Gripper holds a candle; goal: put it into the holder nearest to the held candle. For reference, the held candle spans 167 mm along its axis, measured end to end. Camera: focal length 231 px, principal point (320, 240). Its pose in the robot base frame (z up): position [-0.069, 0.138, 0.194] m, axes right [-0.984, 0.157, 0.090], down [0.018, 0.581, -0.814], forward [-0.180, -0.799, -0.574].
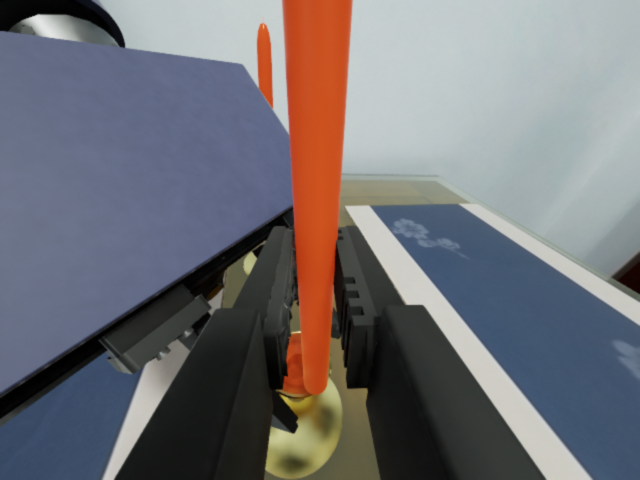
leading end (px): (315, 382)
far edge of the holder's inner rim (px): (302, 333)
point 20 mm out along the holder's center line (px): (300, 338)
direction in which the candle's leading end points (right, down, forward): [-0.01, 0.80, 0.59]
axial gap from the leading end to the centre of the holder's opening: 0.5 mm
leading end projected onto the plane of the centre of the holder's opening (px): (315, 382)
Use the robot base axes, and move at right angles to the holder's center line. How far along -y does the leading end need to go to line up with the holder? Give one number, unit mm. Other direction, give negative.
+12.0
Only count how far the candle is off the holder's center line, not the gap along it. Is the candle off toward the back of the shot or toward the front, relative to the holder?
Toward the front
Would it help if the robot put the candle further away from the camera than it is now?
Yes
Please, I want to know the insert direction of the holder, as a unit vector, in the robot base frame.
[0.00, 0.00, -1.00]
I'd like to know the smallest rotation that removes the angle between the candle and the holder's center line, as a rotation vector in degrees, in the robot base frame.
[1, -5, 0]
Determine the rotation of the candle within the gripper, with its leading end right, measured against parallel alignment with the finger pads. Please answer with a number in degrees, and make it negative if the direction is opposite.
0
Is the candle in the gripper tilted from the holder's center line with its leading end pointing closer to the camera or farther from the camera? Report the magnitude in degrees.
2 degrees farther
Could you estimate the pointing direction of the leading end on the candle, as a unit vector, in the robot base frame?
[-0.08, -0.01, -1.00]
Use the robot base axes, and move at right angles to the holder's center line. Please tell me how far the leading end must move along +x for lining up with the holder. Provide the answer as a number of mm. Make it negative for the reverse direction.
+7.2
